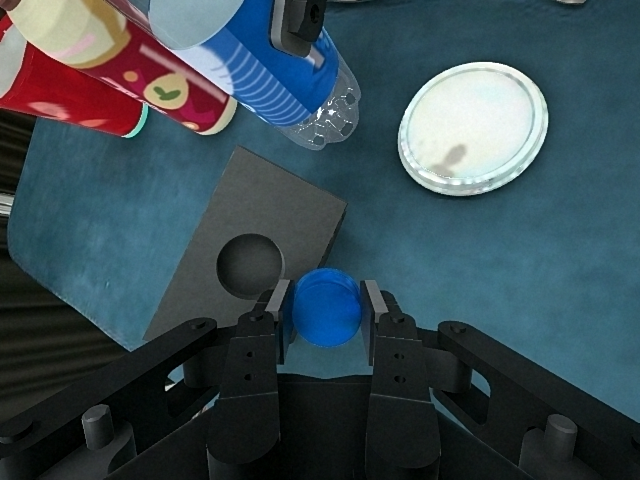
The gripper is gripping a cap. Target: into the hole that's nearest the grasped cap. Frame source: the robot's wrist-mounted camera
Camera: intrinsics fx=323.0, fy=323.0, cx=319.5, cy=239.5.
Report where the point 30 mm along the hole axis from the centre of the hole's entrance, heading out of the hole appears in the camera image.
(255, 278)

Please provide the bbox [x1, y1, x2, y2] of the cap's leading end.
[293, 267, 361, 330]

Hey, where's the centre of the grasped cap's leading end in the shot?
(327, 299)

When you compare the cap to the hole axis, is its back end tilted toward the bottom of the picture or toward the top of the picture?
down

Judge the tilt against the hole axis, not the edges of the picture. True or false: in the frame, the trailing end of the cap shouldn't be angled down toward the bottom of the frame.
True

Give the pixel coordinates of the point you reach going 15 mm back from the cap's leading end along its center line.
(327, 314)

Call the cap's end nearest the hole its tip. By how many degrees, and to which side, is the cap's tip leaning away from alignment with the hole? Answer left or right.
16 degrees, right

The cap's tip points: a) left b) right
b

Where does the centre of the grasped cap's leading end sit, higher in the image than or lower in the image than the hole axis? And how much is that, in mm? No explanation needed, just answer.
lower, 14 mm

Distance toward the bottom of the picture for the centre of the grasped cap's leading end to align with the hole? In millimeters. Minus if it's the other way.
-14

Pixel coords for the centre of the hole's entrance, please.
(251, 267)

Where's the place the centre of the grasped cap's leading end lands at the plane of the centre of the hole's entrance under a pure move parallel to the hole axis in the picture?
(316, 289)

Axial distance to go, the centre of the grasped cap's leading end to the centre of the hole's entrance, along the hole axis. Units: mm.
Hard to tell from nearly end-on: roughly 17 to 35 mm. A side view would settle it.

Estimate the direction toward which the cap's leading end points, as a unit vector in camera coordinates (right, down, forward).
[0.02, -0.24, 0.97]
